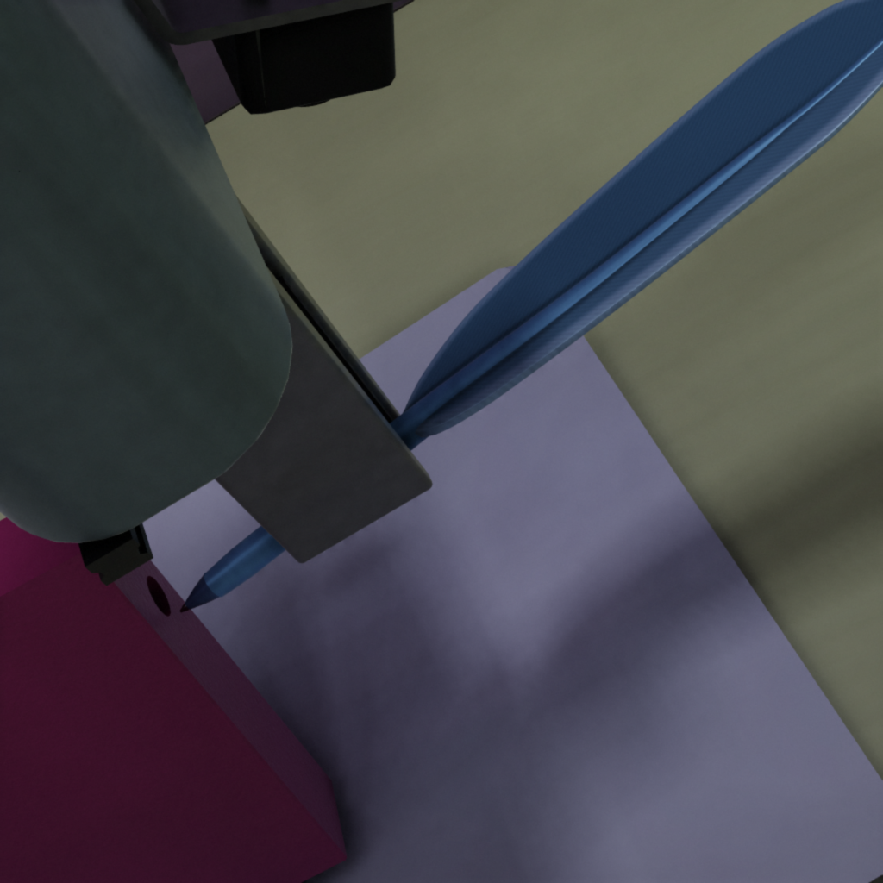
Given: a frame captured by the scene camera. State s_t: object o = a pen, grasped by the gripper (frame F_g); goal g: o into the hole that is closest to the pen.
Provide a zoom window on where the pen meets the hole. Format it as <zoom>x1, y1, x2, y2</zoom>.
<zoom>130, 480, 350, 700</zoom>
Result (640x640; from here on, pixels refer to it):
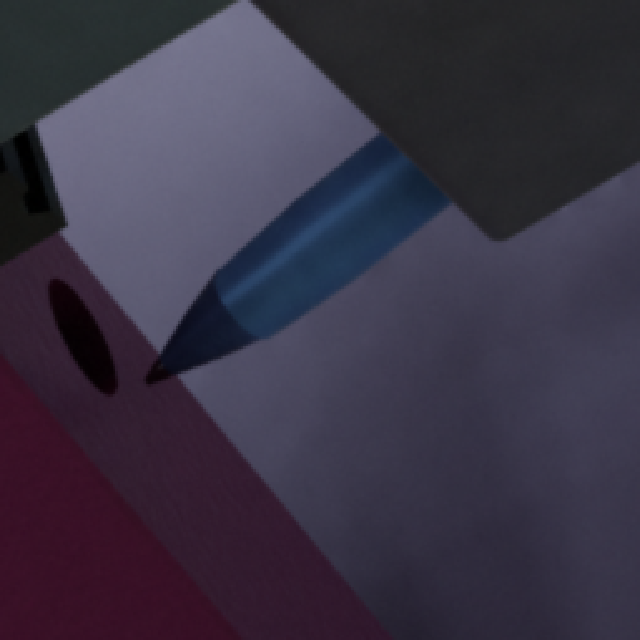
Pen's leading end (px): [146, 382]
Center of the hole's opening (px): [83, 336]
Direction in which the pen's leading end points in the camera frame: [-0.76, 0.61, 0.22]
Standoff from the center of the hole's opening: 2.6 mm
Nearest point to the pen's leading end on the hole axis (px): [115, 319]
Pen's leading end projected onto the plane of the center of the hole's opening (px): [114, 399]
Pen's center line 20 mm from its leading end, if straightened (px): [401, 246]
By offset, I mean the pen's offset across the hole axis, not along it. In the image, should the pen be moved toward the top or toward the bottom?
Top
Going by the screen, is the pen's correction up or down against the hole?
The correction is up on the screen.
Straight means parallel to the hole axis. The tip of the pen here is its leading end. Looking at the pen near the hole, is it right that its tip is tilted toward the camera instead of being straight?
No
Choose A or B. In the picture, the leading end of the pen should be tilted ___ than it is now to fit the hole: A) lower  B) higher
B
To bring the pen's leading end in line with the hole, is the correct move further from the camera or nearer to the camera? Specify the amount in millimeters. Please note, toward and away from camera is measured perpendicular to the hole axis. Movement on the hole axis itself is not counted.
Further, 0.4 mm
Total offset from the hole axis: 4.8 mm
